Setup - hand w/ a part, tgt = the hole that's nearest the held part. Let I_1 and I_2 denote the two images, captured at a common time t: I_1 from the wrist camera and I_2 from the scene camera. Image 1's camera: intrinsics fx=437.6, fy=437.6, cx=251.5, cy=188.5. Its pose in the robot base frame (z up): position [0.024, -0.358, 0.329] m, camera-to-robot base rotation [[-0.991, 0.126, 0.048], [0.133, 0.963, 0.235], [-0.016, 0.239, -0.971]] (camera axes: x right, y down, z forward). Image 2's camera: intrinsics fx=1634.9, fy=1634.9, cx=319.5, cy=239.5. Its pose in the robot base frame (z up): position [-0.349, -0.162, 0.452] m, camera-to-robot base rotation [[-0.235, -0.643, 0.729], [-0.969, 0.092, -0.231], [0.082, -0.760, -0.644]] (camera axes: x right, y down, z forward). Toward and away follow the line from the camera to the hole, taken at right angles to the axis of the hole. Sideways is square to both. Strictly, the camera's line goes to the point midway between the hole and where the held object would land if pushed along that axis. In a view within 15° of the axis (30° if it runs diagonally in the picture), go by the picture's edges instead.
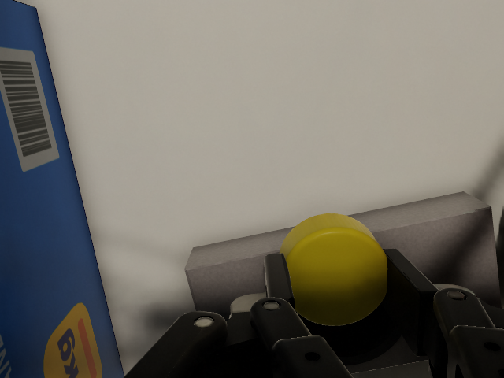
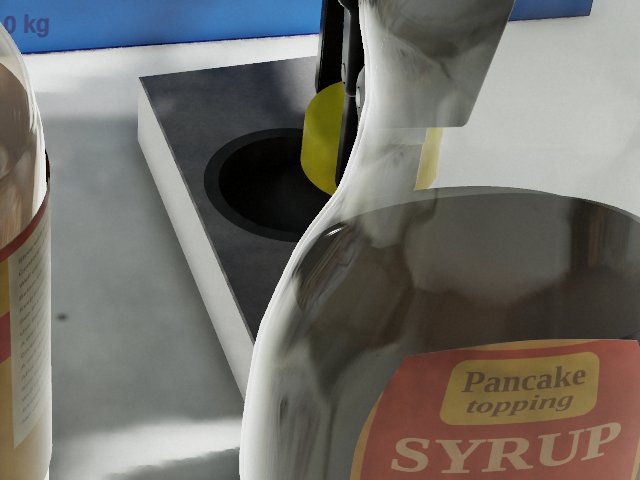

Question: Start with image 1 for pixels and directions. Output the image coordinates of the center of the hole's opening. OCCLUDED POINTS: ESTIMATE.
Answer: (346, 310)
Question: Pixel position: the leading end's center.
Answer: (328, 260)
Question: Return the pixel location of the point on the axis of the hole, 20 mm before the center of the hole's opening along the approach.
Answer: (356, 337)
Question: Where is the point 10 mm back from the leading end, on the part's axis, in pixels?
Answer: (332, 272)
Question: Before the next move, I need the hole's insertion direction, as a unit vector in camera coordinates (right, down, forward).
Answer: [0.02, -0.24, 0.97]
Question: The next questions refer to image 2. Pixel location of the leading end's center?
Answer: (369, 162)
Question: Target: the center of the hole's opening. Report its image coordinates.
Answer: (295, 182)
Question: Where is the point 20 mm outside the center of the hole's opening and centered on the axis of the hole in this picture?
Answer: (301, 126)
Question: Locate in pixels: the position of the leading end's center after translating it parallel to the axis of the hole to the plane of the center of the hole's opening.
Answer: (369, 164)
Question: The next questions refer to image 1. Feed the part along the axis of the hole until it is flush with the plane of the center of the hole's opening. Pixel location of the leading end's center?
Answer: (328, 259)
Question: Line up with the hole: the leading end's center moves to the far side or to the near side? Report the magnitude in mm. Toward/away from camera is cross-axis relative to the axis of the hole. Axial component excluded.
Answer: far side, 23.6 mm
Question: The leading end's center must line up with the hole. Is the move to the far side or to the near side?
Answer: far side
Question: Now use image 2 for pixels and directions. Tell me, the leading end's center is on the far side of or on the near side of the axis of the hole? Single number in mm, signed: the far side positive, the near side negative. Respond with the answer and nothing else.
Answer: 12.1
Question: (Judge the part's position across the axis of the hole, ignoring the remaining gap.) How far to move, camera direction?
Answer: 12.1 mm toward the camera.
